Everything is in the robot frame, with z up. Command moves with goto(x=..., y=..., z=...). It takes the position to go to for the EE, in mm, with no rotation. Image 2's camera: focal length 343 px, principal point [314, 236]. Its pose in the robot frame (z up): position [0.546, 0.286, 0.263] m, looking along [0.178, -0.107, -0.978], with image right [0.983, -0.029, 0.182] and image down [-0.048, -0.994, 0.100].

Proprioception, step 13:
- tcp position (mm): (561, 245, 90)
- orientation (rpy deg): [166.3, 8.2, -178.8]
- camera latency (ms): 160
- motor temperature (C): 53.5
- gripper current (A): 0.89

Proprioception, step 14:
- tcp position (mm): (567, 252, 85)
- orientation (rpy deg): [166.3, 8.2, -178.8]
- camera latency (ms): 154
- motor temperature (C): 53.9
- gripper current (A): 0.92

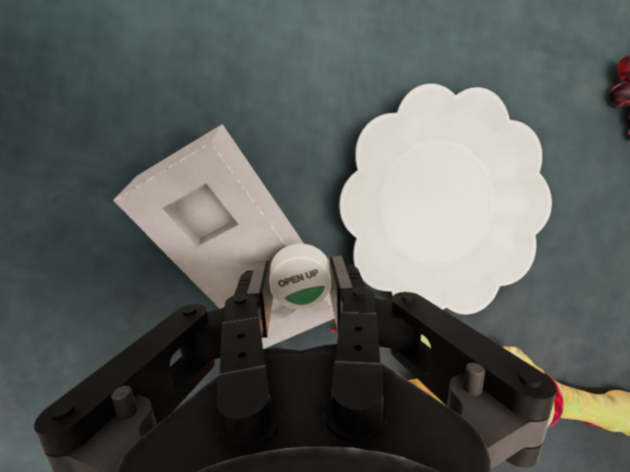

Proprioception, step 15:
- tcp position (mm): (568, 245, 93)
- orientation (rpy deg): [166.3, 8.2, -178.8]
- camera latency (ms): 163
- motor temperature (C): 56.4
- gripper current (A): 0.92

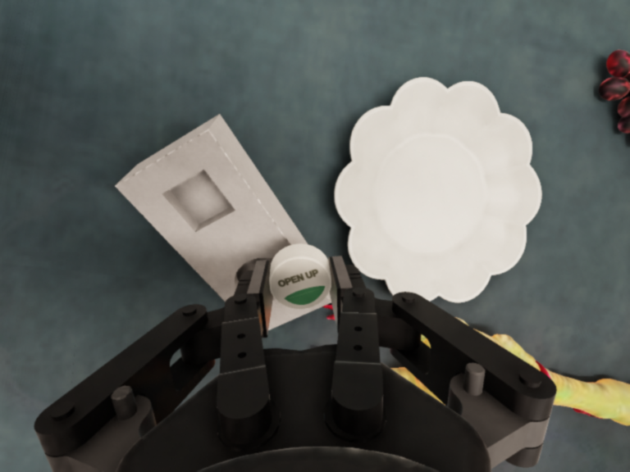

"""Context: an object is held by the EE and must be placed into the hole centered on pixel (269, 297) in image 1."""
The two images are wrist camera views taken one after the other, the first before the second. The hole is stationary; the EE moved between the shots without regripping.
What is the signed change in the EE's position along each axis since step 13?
(7, 0, 3)
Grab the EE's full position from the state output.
(568, 245, 93)
